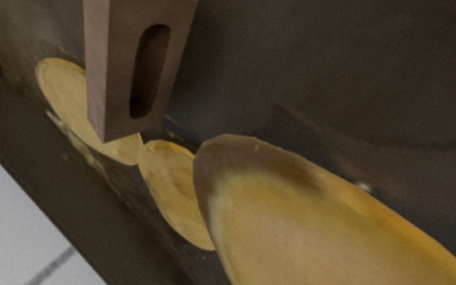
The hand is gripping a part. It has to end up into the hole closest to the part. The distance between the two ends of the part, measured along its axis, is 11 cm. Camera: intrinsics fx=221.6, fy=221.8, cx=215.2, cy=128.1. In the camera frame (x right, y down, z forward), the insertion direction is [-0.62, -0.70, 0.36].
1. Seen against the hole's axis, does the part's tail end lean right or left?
Left
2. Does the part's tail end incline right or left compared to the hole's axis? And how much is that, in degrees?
Left, 2°
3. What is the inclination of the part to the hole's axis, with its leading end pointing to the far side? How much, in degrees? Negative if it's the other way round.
1
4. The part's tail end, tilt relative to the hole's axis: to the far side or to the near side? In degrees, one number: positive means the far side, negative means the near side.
-1
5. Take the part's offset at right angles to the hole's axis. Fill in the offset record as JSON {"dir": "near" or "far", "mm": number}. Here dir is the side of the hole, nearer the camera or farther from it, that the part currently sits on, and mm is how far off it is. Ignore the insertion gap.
{"dir": "far", "mm": 5.6}
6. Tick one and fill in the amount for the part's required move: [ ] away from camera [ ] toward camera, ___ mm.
Toward camera, 5.6 mm
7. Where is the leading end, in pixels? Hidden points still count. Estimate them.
(201, 148)
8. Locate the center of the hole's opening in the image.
(147, 79)
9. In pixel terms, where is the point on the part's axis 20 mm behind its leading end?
(237, 196)
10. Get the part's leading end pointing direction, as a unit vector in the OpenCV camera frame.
[-0.58, -0.72, 0.38]
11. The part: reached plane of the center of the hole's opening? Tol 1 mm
No
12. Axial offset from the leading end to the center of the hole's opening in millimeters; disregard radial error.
33.5 mm
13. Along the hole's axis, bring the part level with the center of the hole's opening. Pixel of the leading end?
(152, 87)
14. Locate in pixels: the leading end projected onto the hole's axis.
(198, 143)
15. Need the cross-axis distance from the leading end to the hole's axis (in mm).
5.6 mm
